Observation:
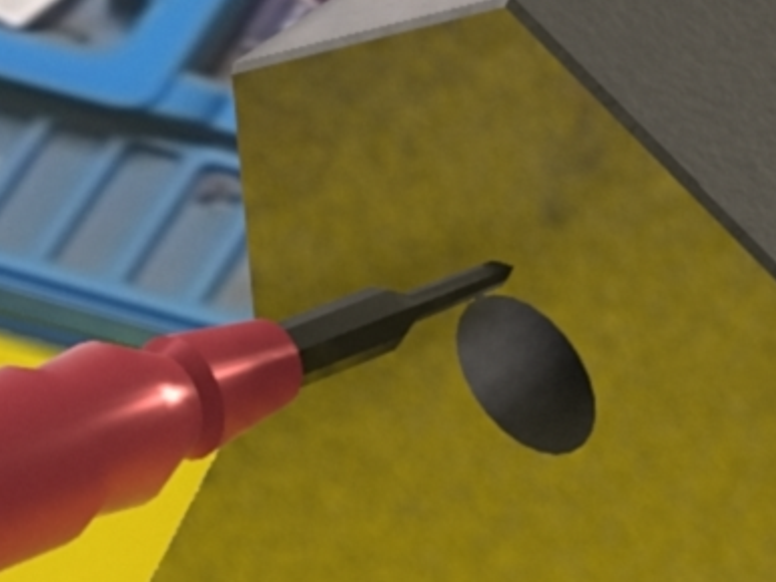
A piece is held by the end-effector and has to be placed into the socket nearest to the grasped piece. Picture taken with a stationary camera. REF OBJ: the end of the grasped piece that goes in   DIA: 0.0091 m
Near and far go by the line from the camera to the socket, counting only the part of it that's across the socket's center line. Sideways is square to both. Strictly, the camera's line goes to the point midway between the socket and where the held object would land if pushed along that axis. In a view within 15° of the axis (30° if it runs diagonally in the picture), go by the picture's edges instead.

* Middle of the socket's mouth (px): [525, 375]
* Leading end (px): [514, 266]
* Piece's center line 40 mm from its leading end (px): [2, 467]
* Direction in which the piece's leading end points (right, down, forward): [0.68, -0.31, 0.67]
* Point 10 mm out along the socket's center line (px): [413, 458]
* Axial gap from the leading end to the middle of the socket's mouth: 1.5 mm
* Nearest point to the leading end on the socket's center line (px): [508, 387]
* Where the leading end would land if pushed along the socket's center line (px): [531, 254]
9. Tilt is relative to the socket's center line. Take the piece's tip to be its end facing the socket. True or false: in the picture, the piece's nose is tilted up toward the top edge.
False
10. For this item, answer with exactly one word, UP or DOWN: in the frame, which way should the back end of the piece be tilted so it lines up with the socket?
DOWN
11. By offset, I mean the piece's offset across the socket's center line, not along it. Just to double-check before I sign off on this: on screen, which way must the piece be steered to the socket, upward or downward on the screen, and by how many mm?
Downward, 5.4 mm
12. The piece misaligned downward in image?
No
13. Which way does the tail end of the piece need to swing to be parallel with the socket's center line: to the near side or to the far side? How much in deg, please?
Far side, 7°
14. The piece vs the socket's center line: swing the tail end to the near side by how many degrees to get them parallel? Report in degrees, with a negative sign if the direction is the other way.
-7
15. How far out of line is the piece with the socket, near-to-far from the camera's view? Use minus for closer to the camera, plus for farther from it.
-7.2 mm
